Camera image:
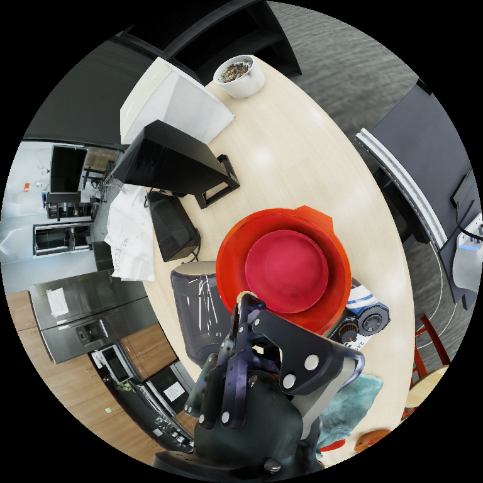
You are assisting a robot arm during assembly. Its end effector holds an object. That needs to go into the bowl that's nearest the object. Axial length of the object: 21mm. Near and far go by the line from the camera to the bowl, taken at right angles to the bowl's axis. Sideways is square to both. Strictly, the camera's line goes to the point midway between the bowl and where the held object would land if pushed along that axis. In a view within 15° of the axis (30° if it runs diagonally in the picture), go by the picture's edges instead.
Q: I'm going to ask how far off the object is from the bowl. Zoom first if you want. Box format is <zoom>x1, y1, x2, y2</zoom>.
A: <zoom>130, 100, 400, 370</zoom>
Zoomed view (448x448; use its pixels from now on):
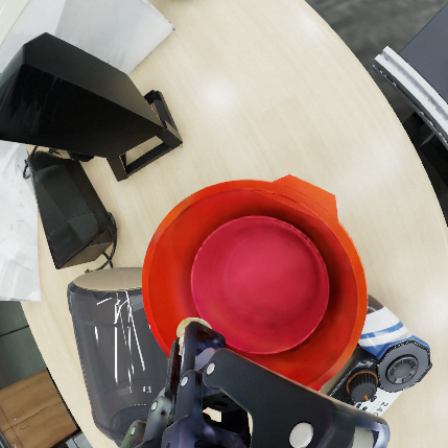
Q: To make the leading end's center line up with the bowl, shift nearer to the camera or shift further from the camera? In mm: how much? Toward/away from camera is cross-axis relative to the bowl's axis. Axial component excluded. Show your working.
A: Leading end at (195, 333), bowl at (241, 306)
Gap along the axis ≈ 20.5 mm
Pushed straight in, it lands at (210, 320)
Its miss has a component of 32.0 px further from the camera
Scale that way ≈ 1.42 px/mm
Offset = 32.0 / 1.42 = 22.5 mm
=> nearer, 22.5 mm
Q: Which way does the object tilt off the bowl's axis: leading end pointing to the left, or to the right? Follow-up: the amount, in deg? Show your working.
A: Leading end at (195, 333)
10 mm back along its center line: (191, 342)
If it were straight, that would be at (186, 340)
The difference has a component of 4.7 px to the right
At about 1.84 px/mm, that's 4.7 / 1.84 = 2.6 mm
Its rear end leans asin(2.6 / 10) = 15° that way, so its leading end points to the left
=> left, 15°
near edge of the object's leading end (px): (206, 321)
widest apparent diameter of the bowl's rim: 216 px
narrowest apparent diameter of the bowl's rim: 200 px
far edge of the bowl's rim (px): (179, 362)
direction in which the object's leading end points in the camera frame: [0.24, -0.20, 0.95]
